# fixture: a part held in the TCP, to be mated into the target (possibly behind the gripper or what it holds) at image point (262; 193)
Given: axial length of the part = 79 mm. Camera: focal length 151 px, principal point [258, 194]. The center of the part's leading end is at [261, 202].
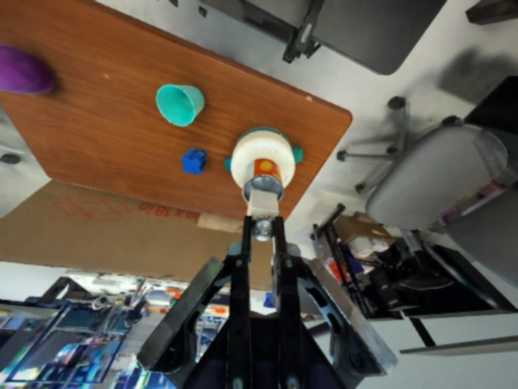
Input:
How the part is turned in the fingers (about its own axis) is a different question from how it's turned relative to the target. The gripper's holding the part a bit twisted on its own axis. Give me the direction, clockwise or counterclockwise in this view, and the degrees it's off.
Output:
Clockwise, 10°
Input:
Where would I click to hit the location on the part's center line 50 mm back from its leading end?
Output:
[262, 219]
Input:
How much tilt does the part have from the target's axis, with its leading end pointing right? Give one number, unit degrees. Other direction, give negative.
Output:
-1
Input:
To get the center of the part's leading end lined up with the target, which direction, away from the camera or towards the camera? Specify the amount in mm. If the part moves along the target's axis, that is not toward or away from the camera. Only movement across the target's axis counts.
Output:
away, 2.8 mm
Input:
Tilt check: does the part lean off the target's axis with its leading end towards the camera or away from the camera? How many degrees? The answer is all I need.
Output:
away, 21 degrees
